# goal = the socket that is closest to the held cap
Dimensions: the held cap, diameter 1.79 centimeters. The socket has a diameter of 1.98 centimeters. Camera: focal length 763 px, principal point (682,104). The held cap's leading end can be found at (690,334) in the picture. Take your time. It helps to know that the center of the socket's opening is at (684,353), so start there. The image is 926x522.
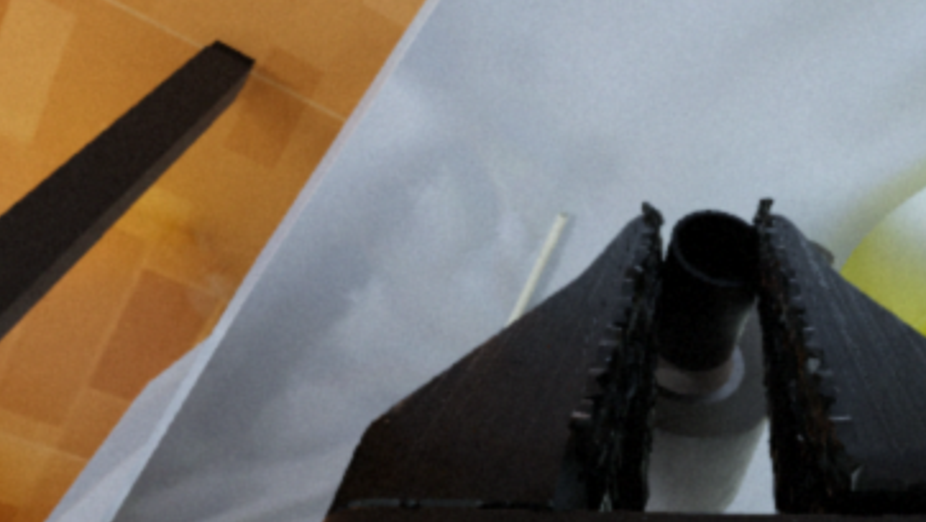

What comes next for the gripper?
Swing the held cap's tail end 8° away from the camera, pivoting on its leading end. Move the held cap 2 mm toward the camera. Then guide it straight in.
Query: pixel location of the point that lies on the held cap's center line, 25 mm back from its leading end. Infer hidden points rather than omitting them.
(720,246)
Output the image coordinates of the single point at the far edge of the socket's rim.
(695,320)
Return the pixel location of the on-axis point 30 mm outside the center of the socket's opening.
(723,232)
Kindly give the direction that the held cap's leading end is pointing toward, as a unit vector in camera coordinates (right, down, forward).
[-0.21, 0.79, 0.57]
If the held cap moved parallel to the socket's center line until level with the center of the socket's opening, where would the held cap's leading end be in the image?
(686,347)
